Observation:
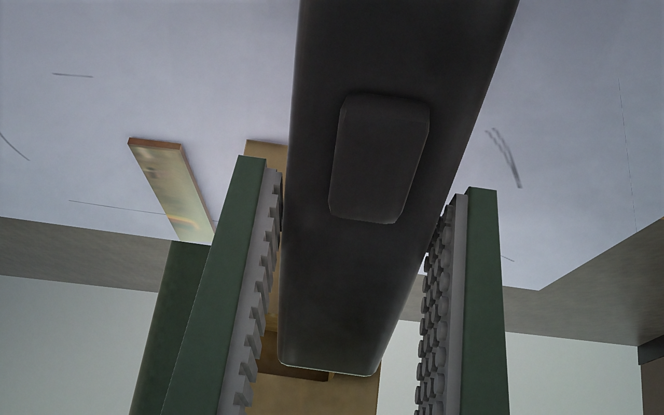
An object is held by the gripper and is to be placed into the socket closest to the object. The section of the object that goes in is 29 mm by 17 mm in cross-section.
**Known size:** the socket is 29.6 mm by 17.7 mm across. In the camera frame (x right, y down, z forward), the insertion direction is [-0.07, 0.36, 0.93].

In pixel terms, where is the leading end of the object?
(328, 345)
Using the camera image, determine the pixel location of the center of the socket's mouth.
(288, 345)
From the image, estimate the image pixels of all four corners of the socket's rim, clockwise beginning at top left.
(243, 309), (341, 323), (333, 383), (232, 369)
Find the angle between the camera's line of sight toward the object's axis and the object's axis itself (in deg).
21°
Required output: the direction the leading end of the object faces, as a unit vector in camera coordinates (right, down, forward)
[-0.08, 0.55, 0.83]
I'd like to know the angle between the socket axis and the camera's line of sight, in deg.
8°
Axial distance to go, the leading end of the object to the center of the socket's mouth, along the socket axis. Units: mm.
Hard to tell from nearly end-on: about 0 to 19 mm. A look from the side would settle it.
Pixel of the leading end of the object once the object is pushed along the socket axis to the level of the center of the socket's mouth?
(328, 346)
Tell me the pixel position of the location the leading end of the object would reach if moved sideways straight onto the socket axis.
(288, 344)
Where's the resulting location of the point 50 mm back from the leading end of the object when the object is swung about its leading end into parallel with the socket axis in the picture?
(344, 310)
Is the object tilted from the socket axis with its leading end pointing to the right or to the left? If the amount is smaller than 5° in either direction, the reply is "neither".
neither
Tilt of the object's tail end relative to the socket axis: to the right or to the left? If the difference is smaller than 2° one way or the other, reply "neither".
neither
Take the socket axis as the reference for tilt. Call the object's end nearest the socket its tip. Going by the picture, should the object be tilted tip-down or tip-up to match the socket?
tip-up
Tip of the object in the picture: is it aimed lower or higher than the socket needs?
lower
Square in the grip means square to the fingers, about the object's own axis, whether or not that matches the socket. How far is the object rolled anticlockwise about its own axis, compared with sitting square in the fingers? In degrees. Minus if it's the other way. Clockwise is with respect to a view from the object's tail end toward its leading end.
0
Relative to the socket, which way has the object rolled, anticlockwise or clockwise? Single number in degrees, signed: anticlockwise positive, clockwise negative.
0
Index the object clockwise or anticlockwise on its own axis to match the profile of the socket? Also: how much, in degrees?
0°
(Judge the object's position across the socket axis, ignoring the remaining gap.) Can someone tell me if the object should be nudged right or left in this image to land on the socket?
It should be nudged left.
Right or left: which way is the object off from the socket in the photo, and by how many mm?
Right, 11.9 mm
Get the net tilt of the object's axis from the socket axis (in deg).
12°
